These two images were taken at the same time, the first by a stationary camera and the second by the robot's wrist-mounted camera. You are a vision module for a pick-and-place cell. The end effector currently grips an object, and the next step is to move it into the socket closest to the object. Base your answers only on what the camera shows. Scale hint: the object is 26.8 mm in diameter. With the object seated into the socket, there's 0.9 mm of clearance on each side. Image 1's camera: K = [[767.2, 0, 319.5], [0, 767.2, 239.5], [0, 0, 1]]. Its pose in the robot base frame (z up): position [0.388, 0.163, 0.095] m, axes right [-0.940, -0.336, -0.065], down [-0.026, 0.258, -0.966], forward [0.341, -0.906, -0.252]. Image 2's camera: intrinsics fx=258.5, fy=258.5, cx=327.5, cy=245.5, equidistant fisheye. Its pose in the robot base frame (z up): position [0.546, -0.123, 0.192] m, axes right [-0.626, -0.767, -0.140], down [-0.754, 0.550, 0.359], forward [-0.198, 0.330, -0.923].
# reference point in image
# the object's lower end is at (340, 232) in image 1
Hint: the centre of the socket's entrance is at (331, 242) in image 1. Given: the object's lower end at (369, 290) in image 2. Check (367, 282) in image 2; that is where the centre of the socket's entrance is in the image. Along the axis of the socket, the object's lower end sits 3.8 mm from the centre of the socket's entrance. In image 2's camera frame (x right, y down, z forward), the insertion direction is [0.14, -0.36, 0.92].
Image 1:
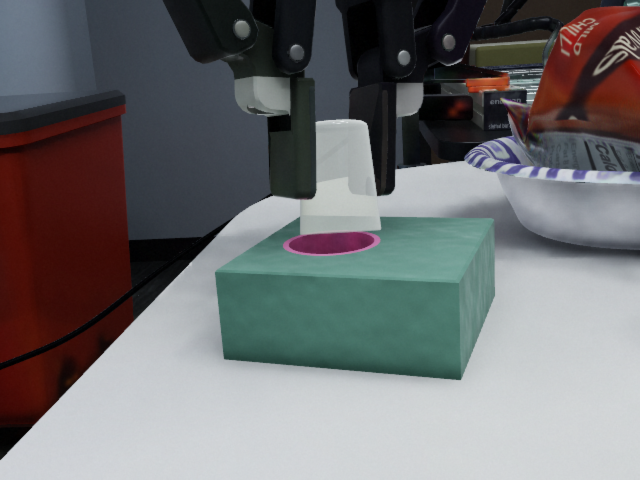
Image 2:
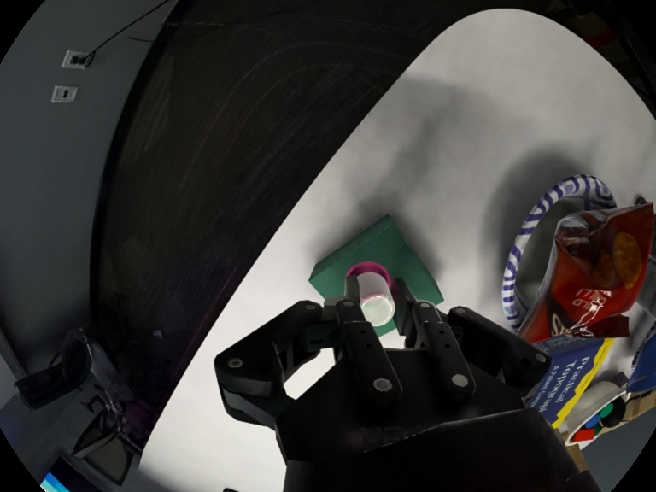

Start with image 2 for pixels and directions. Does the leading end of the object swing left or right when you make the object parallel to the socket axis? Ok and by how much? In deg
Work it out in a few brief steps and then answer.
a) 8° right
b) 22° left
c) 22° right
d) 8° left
Leading end at (369, 290)
30 mm back along its center line: (375, 306)
If it were straight, that would be at (368, 315)
The difference has a component of 6.6 px right
At about 1.65 px/mm, that's 6.6 / 1.65 = 4.0 mm
Its back end leans asin(4.0 / 30) = 8° that way, so its leading end points left
Answer: a
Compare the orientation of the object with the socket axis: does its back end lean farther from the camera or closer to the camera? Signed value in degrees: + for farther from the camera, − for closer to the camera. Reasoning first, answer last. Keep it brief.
If it were straight, the object would be seen about 31° from end-on
It's seen about 21° from end-on
Its back end leans 31 - 21 = 10° closer to the camera, so its leading end points farther from the camera
Answer: -10
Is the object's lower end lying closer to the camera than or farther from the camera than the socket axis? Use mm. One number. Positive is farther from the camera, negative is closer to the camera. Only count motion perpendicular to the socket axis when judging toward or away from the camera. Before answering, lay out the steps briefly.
Image 2: leading end at (369, 290), socket at (367, 282)
Image 1: leading end at (340, 232), socket at (331, 242)
Let g be the gap along the axis, d the offset away from image 2's camera, and s the offset to the right in image 2
s ≈ 1.0 mm
In image 2 it looks 5.5 mm out along the axis: 0.49 g + 0.87 d = 5.5
In image 1 it looks 3.0 mm out along the axis: 0.97 g - 0.21 d + 0.15 s = 3.0
Solving: g = 3.8 mm, d = 4.2 mm
Answer: +4.2
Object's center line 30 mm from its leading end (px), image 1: (335, 141)
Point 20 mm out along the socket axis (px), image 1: (327, 183)
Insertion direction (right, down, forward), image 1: [0.06, 0.97, 0.25]
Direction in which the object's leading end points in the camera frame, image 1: [0.06, 1.00, 0.02]
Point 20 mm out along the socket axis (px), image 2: (367, 297)
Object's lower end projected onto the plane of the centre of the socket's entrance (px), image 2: (369, 287)
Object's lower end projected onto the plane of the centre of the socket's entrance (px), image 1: (341, 243)
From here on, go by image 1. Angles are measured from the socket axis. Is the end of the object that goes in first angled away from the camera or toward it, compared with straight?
toward
